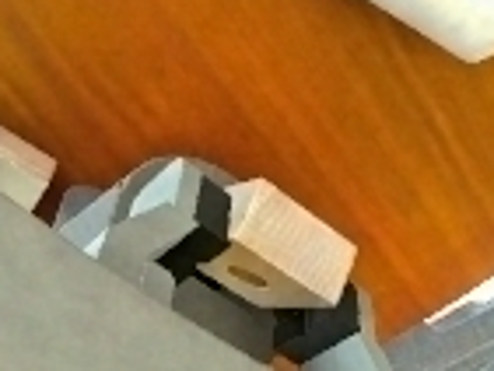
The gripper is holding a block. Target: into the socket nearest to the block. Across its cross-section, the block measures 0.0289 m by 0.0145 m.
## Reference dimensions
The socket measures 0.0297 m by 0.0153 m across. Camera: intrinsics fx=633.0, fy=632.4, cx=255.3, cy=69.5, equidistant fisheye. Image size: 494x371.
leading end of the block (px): (225, 253)
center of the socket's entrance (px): (213, 261)
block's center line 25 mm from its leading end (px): (288, 245)
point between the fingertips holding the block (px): (257, 241)
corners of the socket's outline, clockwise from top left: (175, 205), (262, 267), (251, 314), (158, 253)
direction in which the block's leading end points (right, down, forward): [-0.56, 0.29, 0.78]
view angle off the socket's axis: 45 degrees
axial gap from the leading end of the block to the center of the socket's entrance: 6.9 mm
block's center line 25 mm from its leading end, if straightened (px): (299, 211)
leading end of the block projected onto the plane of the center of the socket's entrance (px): (207, 262)
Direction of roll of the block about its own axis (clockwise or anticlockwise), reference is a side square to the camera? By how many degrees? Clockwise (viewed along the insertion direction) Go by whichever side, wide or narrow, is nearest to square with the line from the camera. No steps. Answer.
clockwise, 36 degrees
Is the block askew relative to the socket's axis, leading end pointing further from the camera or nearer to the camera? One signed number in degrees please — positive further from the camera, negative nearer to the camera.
17
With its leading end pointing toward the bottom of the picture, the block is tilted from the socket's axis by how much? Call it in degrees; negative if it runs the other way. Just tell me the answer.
-12
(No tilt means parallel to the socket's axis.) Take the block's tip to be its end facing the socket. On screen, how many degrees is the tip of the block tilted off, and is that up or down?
12°, up
